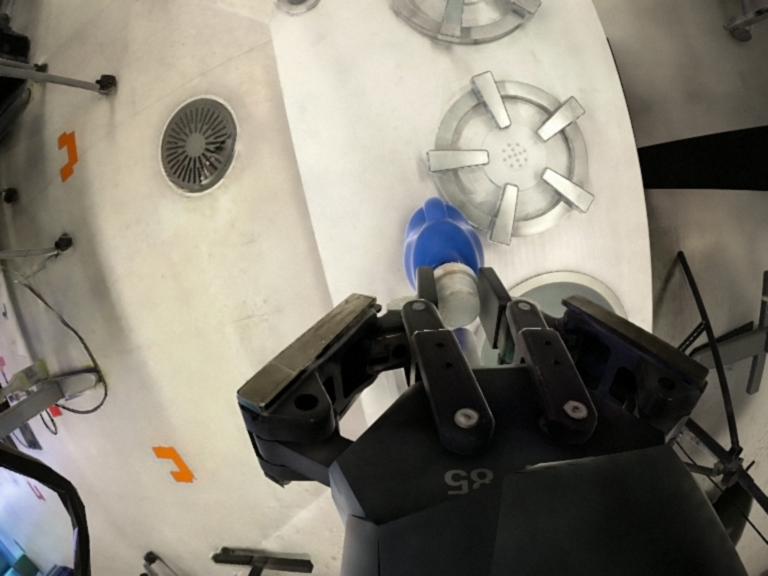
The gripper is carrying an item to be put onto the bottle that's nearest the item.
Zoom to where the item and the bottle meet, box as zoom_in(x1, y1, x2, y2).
zoom_in(410, 230, 510, 330)
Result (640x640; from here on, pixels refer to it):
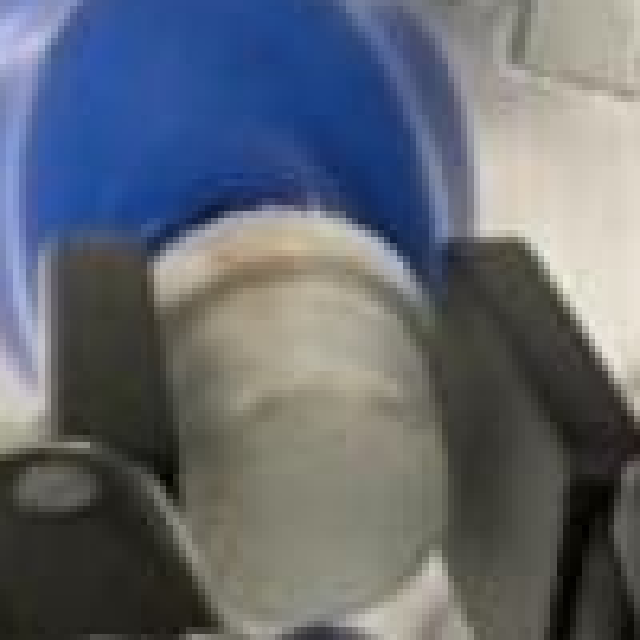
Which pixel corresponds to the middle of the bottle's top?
[248, 298]
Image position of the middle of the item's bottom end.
[271, 355]
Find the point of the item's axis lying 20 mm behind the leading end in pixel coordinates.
[306, 485]
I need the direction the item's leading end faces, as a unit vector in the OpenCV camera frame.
[0.04, -0.45, 0.89]
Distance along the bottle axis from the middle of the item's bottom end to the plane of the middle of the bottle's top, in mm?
Can't tell exactly from nearly end-on: roughly 3 to 24 mm. A side view would settle it.
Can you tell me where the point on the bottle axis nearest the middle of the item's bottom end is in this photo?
[264, 352]
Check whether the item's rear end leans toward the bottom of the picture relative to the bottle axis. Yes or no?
yes
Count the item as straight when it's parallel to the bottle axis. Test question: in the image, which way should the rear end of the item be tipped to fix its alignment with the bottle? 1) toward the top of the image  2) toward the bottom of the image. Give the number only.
1
